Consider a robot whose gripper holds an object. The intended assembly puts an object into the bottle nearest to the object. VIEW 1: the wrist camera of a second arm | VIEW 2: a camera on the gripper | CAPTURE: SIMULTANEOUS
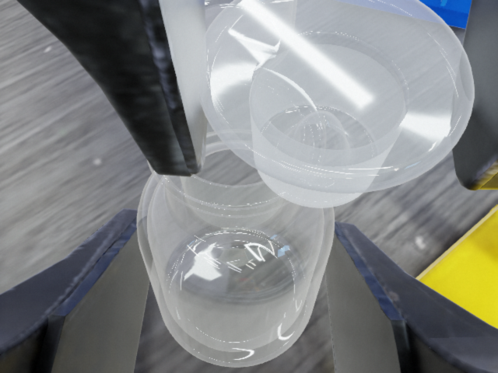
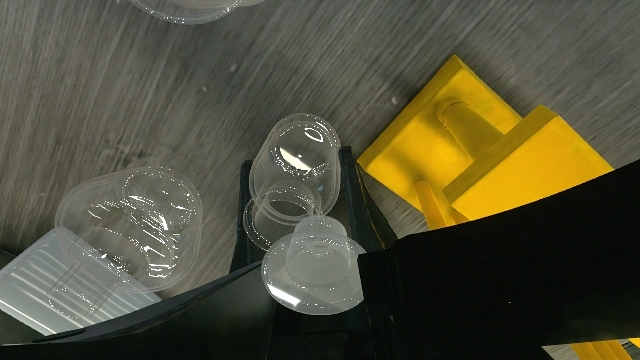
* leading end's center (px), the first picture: [315, 153]
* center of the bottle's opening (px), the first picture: [234, 128]
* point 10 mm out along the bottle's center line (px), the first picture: [234, 91]
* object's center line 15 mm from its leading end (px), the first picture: [328, 96]
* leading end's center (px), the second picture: [320, 236]
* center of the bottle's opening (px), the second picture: [283, 225]
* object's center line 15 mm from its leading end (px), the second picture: [318, 263]
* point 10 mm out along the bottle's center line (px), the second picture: [278, 242]
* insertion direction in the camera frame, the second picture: [0.07, -0.49, 0.87]
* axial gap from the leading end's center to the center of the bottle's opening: 1.7 mm
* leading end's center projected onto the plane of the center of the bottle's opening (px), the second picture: [320, 233]
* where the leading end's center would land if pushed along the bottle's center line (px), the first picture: [314, 159]

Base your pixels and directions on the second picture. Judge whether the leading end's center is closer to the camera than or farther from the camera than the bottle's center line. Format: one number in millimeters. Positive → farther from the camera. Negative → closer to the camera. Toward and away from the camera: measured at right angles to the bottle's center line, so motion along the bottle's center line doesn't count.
0.6

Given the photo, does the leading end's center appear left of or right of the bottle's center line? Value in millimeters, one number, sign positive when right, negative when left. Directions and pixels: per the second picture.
15.4

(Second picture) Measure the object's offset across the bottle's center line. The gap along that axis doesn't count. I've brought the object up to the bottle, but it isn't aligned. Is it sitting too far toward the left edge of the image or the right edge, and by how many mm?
The right edge, 15.4 mm

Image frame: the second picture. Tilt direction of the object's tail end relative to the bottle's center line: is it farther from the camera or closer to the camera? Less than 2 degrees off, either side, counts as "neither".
neither

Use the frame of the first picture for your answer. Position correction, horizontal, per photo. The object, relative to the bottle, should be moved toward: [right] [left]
Left

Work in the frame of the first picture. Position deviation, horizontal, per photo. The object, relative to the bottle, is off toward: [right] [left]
Right
